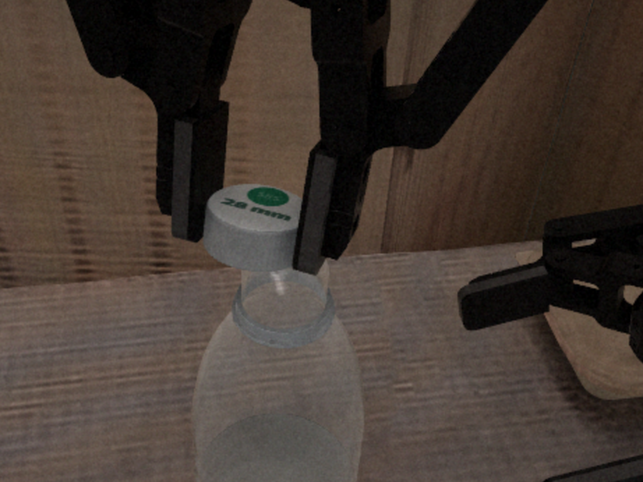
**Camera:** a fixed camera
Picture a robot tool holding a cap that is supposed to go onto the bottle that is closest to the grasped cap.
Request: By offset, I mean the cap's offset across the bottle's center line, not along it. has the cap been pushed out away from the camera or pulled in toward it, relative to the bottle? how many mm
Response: pushed out away from the camera, 5.2 mm
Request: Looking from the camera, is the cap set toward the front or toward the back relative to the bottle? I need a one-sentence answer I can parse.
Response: It is set toward the back.
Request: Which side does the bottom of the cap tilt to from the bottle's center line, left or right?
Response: Left
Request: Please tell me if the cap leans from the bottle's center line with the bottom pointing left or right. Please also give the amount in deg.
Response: Left, 5°
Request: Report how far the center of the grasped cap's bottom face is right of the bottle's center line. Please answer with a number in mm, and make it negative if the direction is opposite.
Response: -9.0
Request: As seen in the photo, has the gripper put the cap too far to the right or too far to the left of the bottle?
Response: It has put it too far to the left.
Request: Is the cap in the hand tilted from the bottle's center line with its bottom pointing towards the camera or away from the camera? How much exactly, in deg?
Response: Towards, 11°
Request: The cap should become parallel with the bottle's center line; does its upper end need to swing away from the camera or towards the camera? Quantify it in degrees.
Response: Towards, 11°
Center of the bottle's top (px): (285, 268)
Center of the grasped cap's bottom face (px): (255, 244)
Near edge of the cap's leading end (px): (254, 272)
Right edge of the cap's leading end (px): (306, 249)
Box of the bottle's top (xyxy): [241, 240, 329, 299]
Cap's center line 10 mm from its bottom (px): (258, 215)
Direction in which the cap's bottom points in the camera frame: [-0.13, 0.86, 0.49]
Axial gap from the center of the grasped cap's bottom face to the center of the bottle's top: 4.8 mm
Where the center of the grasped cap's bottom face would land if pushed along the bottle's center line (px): (255, 256)
